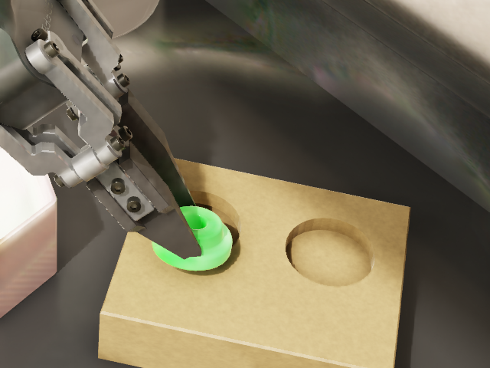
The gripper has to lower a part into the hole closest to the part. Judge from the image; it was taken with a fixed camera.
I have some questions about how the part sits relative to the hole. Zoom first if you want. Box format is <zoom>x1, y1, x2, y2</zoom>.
<zoom>90, 130, 320, 360</zoom>
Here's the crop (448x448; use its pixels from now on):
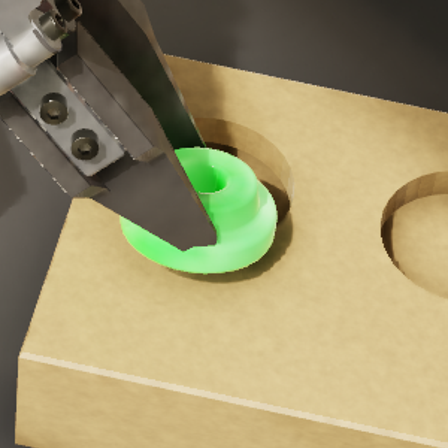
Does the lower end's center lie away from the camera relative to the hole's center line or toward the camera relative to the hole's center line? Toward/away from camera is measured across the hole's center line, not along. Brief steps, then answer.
Lower end at (196, 227), hole at (207, 180)
Gap along the axis ≈ 5.4 mm
Pushed straight in, it lands at (194, 244)
Its miss has a component of 64.2 px toward the camera
Scale that way ≈ 3.44 px/mm
Offset = 64.2 / 3.44 = 18.7 mm
Answer: toward
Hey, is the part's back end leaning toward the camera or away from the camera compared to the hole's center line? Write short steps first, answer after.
If it were straight, the part would be seen about 42° from end-on
It's seen about 54° from end-on
Its back end leans 54 - 42 = 12° away from the camera, so its lower end points toward the camera
Answer: away
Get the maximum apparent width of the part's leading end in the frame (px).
156
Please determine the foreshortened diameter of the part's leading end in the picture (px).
91
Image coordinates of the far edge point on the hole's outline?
(215, 118)
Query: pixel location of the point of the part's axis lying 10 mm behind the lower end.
(202, 188)
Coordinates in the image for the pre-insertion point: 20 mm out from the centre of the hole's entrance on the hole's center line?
(215, 117)
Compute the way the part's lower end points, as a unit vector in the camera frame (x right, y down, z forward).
[-0.14, 0.83, 0.54]
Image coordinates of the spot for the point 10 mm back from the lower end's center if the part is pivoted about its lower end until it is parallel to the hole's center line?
(200, 195)
